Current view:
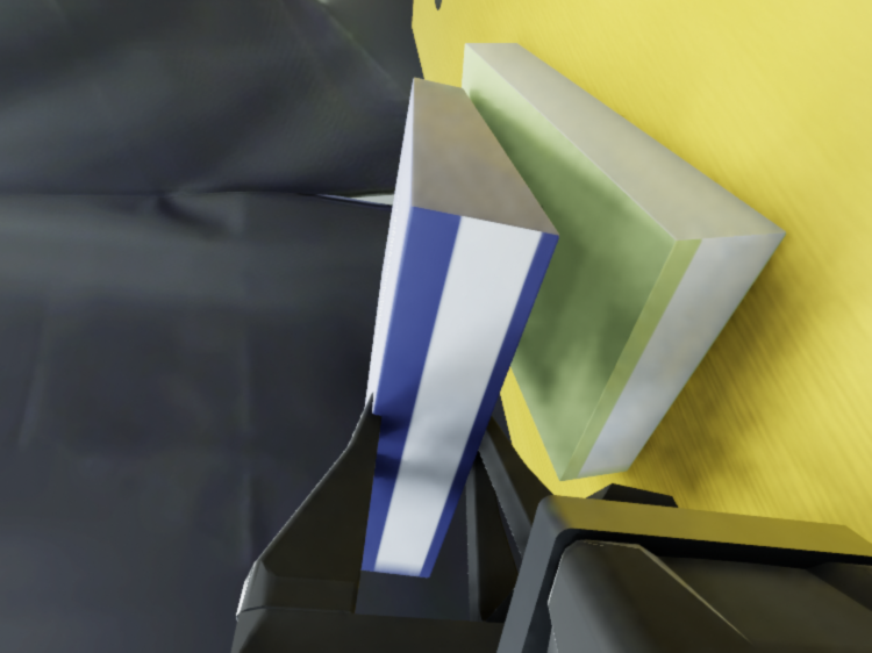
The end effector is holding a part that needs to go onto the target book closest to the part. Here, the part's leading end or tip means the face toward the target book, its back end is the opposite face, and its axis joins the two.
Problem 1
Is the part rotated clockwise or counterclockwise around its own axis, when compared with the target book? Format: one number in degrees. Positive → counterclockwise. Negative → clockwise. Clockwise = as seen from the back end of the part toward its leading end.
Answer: +8

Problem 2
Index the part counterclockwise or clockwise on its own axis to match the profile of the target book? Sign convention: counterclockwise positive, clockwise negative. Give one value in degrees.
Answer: -8

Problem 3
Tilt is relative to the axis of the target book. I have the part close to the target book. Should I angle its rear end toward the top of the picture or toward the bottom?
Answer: Bottom

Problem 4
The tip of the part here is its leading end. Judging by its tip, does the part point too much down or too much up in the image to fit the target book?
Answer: down

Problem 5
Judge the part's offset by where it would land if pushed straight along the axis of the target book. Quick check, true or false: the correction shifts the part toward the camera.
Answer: False

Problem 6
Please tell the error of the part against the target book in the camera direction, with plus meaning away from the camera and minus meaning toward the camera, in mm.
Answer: -29.8 mm

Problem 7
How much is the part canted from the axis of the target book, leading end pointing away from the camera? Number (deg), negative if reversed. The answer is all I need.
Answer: -4

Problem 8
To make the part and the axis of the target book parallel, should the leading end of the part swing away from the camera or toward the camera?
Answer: away

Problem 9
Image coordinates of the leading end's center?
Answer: [451, 271]

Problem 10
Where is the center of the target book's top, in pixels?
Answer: [504, 230]

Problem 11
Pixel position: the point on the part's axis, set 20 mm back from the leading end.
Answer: [416, 265]

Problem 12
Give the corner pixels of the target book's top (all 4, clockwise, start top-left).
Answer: [464, 42], [678, 239], [558, 482], [449, 227]

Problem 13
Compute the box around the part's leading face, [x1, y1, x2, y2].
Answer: [422, 88, 566, 577]

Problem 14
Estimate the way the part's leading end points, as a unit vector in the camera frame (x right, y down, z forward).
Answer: [0.98, 0.15, 0.12]

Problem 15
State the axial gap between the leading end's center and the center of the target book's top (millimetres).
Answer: 43.2

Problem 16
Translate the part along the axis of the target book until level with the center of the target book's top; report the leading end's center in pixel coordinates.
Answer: [524, 264]

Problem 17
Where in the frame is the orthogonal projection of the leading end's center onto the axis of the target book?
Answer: [437, 234]

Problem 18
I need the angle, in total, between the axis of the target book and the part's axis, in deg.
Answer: 14

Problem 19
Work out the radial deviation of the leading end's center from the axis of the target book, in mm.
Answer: 36.8
